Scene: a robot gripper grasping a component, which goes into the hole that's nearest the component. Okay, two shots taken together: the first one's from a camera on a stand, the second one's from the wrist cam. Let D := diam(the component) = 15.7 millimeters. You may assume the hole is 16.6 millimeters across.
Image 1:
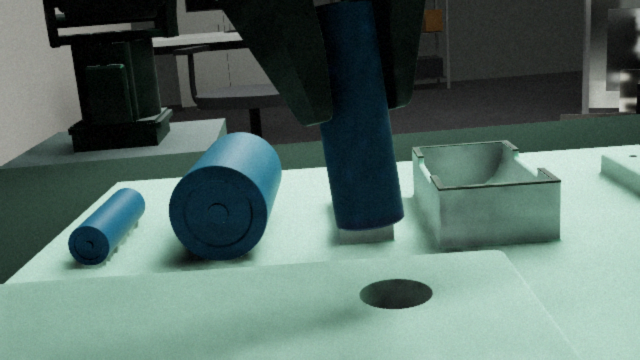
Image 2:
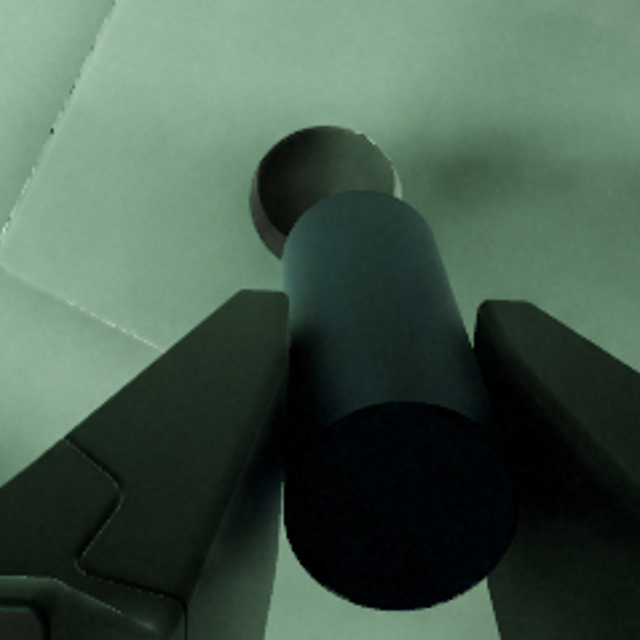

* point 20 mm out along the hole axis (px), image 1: (391, 210)
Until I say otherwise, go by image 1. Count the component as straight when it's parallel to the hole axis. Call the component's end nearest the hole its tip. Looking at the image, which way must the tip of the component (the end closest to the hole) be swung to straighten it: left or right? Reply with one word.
left
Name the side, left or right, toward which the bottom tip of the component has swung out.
right
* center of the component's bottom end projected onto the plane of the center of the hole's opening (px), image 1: (374, 291)
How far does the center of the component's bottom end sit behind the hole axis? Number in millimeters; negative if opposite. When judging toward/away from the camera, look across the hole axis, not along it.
+1
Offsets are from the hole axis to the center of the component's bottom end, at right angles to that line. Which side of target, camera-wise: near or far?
Far.
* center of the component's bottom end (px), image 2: (360, 263)
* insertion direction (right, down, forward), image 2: [0.03, -0.18, 0.98]
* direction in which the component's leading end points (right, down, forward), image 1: [0.17, 0.98, 0.14]
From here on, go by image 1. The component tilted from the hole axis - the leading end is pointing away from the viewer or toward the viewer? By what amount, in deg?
toward, 5 degrees
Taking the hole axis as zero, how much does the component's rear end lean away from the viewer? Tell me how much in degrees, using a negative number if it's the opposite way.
+5
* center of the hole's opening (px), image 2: (325, 200)
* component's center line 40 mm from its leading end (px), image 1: (342, 47)
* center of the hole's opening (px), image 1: (395, 293)
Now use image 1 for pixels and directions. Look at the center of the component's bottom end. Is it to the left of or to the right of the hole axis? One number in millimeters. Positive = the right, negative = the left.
-5
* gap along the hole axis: 17 mm
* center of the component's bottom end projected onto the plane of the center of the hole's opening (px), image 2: (357, 232)
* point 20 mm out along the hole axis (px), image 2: (324, 233)
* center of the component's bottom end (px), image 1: (370, 222)
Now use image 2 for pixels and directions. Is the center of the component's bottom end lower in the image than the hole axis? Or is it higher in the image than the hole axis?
lower
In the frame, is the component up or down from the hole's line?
It's down from the line in the frame.
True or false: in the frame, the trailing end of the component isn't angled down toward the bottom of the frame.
False
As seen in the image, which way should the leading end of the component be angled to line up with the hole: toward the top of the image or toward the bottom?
bottom
